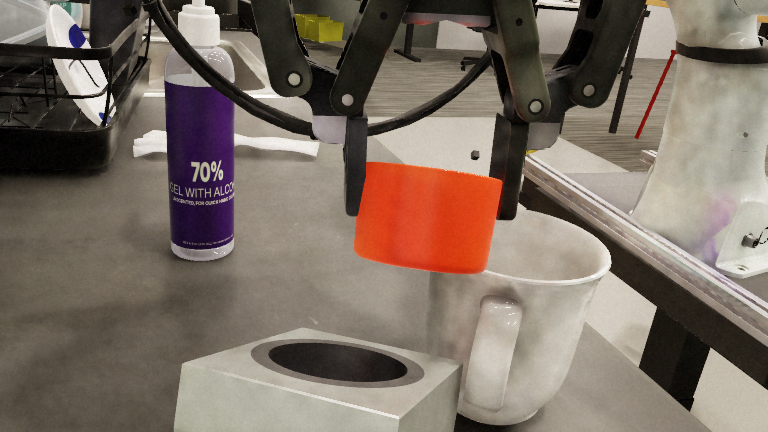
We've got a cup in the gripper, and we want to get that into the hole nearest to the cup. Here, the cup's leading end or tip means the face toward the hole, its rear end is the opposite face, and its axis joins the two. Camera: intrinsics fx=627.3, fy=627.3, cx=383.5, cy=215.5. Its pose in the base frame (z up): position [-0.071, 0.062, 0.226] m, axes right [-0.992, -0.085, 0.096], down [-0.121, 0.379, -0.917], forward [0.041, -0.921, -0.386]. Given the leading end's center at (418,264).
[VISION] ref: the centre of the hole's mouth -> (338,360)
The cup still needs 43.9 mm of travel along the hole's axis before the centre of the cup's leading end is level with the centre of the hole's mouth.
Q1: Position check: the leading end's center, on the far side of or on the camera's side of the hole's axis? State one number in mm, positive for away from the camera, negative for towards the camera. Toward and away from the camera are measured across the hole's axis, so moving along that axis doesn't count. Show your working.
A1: Leading end at (418,264), hole at (338,360)
Gap along the axis ≈ 43.9 mm
Pushed straight in, it lands at (403,378)
Its miss has a component of 8.8 px towards the camera
Scale that way ≈ 0.66 px/mm
Offset = 8.8 / 0.66 = 13.3 mm
So: -13.3
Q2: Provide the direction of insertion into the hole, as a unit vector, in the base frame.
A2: [0.01, 0.37, -0.93]
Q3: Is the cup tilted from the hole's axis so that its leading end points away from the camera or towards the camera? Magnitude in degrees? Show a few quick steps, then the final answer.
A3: If it were straight, the cup would be seen about 85° from end-on
It's seen about 85° from end-on
Its rear end leans 85 - 85 = 0°
So: 0 degrees
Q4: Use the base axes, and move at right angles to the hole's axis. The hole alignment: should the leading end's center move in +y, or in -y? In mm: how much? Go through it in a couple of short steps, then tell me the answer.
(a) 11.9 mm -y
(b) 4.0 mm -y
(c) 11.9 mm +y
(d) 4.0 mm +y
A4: Move right ≈ -26.0 mm, along [-1.00, -0.02, -0.02]
Move away from the camera ≈ 13.4 mm, along [0.03, -0.93, -0.37]
y: -26.0 × -0.02 + 13.4 × -0.93 = -11.9 mm
So: a
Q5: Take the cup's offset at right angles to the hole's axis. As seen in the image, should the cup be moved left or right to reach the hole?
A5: Left
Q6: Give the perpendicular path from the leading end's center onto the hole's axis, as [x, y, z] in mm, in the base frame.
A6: [26.4, -11.8, -4.4]
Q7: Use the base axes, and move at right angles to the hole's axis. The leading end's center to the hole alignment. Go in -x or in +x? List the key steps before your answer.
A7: Move right ≈ -26.0 mm, along [-1.00, -0.02, -0.02]
Move away from the camera ≈ 13.4 mm, along [0.03, -0.93, -0.37]
x: -26.0 × -1.0 + 13.4 × 0.03 = 26.4 mm
So: +x
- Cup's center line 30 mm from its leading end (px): (429,185)
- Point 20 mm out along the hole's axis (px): (345,311)
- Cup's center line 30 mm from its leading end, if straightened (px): (429,185)
